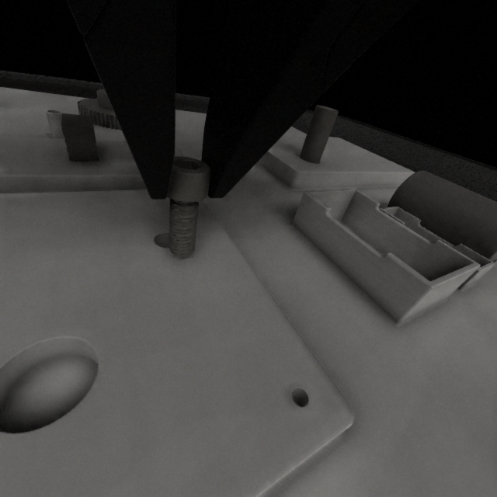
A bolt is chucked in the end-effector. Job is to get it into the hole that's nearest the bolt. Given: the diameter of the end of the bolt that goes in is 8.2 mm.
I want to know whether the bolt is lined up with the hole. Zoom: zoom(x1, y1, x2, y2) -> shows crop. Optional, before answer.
zoom(100, 140, 280, 320)
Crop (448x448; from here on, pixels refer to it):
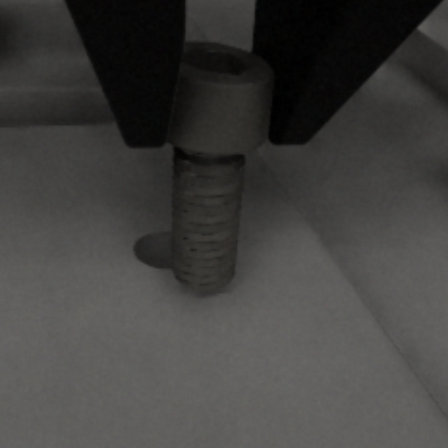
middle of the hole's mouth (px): (167, 248)
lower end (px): (203, 271)
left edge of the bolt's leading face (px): (170, 270)
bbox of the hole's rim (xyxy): [134, 230, 200, 268]
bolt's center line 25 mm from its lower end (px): (213, 89)
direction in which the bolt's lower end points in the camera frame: [-0.20, 0.79, 0.57]
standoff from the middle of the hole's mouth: 2.3 mm
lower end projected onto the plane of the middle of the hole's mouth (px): (202, 284)

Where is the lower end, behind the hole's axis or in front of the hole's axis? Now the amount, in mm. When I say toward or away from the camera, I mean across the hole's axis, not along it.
in front, 7.7 mm

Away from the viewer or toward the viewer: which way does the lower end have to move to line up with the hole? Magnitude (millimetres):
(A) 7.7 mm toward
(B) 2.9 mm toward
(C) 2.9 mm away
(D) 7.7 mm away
D

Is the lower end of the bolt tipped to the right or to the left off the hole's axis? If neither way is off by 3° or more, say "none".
none

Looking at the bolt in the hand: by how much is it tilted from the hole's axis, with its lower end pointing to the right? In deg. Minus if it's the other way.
0
